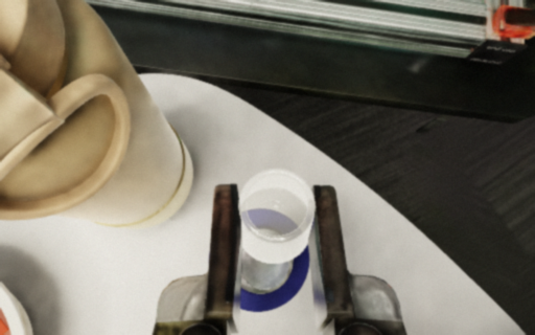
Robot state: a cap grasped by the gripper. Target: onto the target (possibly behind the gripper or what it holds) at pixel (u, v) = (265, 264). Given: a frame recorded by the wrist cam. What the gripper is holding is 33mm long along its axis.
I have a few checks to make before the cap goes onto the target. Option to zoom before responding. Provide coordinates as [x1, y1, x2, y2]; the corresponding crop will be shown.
[220, 130, 420, 330]
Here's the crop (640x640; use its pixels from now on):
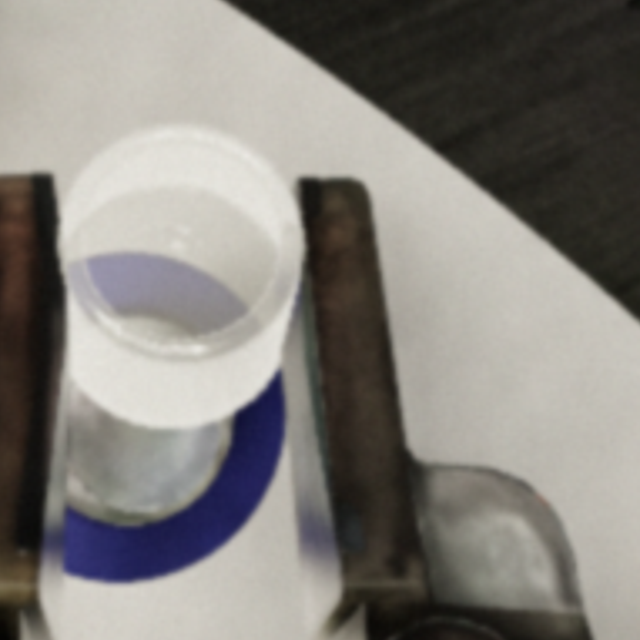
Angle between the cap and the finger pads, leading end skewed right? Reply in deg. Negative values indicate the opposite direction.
0
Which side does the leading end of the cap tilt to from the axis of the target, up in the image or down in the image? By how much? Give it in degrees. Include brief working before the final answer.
Leading end at x=171, y=302
30 mm back along its center line: x=180, y=244
If it were straight, that would be at x=199, y=283
The difference has a component of 38.9 px up in the image
At about 11.62 px/mm, that's 38.9 / 11.62 = 3.3 mm
Its tail end leans asin(3.3 / 30) = 6° that way, so its leading end points down in the image
=> Down, 6 deg
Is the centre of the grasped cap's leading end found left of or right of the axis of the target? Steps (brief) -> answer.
Leading end at x=171, y=302, target at x=143, y=432
Gap along the axis ≈ 3.1 mm
Pushed straight on, it lands at x=168, y=303
Its miss has a component of 25.6 px right
Scale that way ≈ 8.85 px/mm
Offset = 25.6 / 8.85 = 2.9 mm
=> Right
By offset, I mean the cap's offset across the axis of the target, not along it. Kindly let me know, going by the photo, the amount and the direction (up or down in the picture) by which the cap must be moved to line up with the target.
Down, 14.2 mm
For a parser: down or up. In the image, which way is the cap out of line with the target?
up
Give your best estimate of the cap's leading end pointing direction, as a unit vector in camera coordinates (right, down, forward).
[-0.01, 0.32, 0.95]
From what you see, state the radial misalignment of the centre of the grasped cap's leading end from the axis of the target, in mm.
14.5 mm
